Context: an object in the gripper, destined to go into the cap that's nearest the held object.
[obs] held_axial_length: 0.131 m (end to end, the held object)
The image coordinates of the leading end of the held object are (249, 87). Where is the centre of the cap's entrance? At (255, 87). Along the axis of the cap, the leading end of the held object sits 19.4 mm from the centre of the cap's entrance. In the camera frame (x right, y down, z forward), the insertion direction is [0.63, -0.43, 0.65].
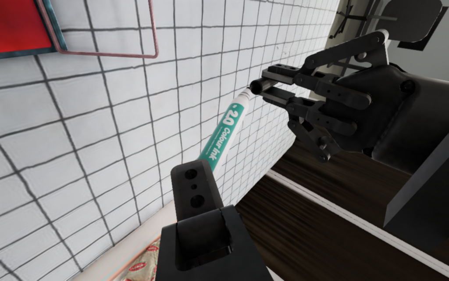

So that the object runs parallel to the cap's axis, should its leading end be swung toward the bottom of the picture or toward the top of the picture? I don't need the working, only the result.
down
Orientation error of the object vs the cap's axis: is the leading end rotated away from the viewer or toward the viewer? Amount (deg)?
away, 9°
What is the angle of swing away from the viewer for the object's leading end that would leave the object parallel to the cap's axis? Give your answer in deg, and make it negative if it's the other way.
-9
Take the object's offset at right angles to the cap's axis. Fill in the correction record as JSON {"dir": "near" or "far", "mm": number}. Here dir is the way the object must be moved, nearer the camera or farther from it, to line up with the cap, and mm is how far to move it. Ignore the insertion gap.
{"dir": "far", "mm": 7}
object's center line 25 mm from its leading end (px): (242, 101)
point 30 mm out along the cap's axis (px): (239, 95)
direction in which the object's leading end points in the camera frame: [0.34, -0.67, 0.66]
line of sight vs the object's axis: 33°
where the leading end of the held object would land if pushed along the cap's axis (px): (259, 82)
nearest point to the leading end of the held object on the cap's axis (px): (245, 92)
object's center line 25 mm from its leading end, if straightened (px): (234, 94)
